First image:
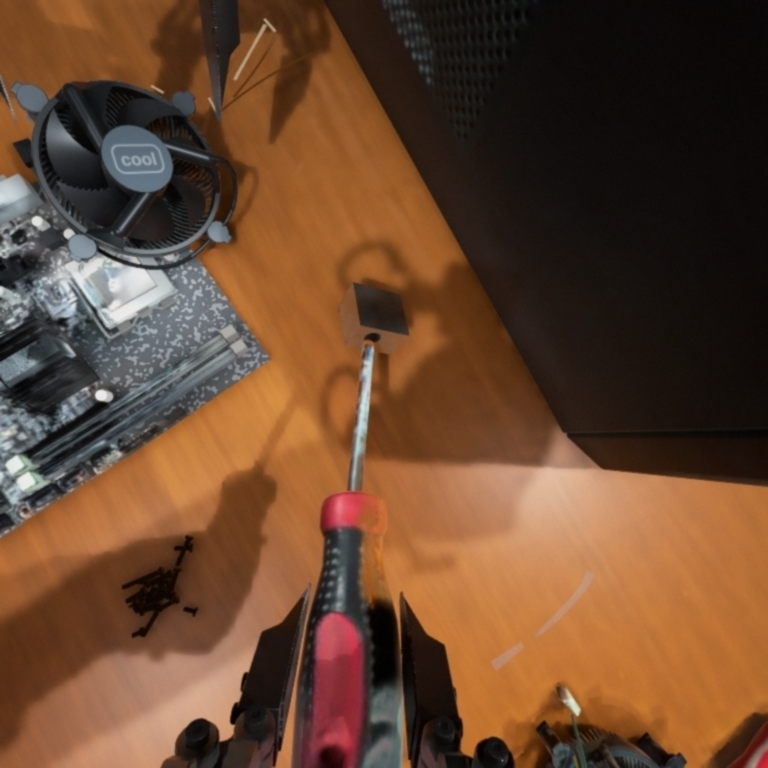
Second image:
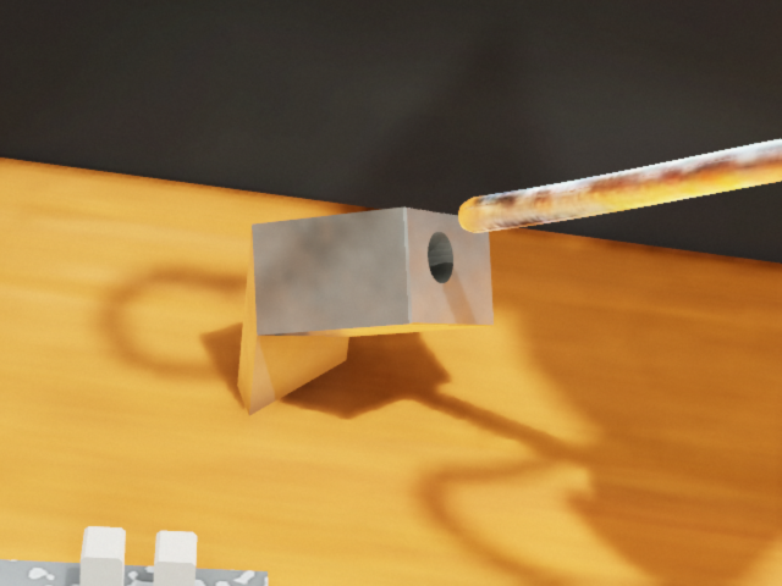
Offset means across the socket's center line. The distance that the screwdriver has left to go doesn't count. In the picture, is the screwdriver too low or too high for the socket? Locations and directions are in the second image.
It's too high in the picture.
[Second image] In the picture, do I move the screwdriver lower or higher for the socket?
Move it lower in the picture.
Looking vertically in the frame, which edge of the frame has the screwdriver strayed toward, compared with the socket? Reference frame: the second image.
The top edge
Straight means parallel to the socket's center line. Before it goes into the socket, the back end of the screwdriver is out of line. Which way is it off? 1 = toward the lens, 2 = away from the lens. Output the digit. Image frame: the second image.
1
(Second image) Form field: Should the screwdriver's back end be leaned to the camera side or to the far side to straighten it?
The back end should be leaned 10.6° to the far side.
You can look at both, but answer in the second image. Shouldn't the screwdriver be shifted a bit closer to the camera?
No
